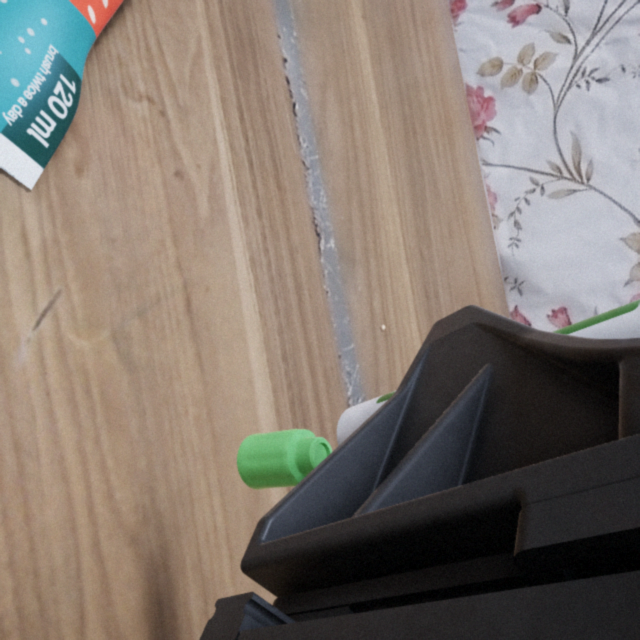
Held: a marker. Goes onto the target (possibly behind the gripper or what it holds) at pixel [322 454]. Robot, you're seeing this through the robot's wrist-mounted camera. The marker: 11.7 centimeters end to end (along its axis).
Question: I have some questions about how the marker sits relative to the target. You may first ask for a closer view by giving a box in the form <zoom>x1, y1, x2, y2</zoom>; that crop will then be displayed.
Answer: <zoom>220, 320, 420, 520</zoom>
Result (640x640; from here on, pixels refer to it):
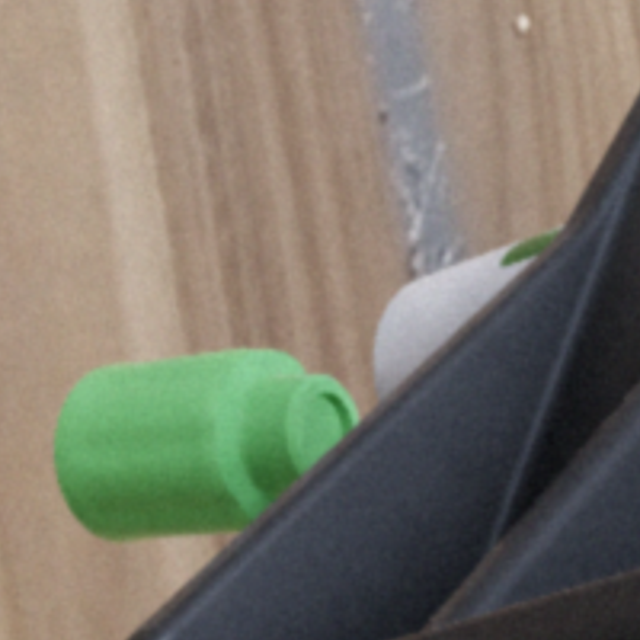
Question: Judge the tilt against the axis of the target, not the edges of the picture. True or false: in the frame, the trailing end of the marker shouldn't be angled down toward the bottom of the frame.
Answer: False
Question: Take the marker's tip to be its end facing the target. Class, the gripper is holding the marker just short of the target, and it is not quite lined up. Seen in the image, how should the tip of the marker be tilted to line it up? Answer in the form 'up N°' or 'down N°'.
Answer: up 7°
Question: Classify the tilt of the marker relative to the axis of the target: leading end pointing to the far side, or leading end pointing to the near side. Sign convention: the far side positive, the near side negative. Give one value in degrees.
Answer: +12
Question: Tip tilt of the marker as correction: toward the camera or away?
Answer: As correction, the tip should be tilted 12° toward the camera.
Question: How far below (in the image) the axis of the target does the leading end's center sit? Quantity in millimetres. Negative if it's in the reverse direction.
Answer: -3.1
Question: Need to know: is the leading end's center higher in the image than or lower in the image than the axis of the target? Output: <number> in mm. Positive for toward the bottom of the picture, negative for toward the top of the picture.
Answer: -3.1
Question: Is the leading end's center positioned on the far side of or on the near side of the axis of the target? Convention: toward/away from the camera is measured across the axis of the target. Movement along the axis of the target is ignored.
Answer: Near side
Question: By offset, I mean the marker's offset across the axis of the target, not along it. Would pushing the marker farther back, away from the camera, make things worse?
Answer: No
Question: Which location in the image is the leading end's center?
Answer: (452, 380)
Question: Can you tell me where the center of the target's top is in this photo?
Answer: (328, 431)
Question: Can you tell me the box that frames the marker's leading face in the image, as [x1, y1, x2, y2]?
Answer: [368, 277, 532, 487]
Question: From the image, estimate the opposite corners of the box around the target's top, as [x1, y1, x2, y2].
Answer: [290, 373, 365, 491]
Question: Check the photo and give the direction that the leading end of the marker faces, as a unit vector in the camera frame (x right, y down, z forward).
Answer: [-0.60, 0.33, 0.73]
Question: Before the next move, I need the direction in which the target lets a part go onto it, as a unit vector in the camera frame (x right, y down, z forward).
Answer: [-0.77, 0.20, 0.61]
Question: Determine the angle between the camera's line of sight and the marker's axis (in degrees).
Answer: 42 degrees
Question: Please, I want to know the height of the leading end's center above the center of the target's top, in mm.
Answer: 23.4 mm
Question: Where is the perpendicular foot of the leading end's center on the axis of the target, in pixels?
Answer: (540, 410)
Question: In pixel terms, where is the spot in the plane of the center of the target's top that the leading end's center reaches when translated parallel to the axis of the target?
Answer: (237, 405)
